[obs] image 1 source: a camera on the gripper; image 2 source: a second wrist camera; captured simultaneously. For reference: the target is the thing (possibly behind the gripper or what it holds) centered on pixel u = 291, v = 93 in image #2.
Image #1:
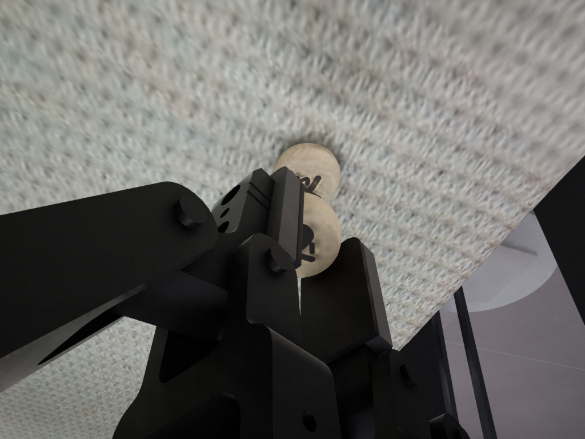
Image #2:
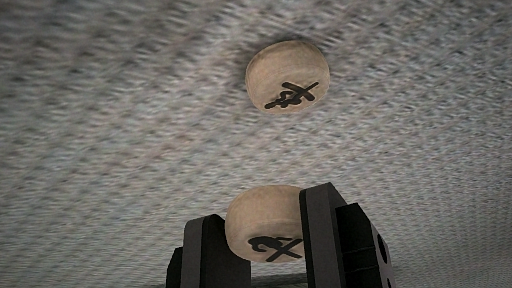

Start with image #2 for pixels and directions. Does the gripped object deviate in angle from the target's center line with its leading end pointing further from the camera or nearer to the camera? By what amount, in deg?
further, 8°
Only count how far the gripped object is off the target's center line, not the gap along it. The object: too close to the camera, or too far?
Too close
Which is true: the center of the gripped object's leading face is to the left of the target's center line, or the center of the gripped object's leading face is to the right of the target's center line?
left
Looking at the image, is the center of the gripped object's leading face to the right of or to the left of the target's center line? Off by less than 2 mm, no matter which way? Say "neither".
left
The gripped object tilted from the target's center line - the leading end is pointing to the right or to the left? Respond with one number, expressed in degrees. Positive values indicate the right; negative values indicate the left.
8
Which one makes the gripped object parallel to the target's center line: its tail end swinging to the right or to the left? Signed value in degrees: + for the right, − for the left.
8
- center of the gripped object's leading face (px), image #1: [297, 225]
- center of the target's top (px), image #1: [306, 184]
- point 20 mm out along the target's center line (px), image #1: [302, 221]
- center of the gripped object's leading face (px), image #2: [274, 206]
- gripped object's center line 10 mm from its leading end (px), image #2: [276, 243]
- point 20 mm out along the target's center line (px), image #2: [307, 152]
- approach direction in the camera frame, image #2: [-0.19, -0.86, 0.48]
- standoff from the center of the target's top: 35.3 mm
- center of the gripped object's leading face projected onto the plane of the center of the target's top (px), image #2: [248, 93]
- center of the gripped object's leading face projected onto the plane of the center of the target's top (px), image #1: [306, 155]
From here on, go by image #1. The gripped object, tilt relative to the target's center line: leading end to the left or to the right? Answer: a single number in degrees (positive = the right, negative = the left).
-3
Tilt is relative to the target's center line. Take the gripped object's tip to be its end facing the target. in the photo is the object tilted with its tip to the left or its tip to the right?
left
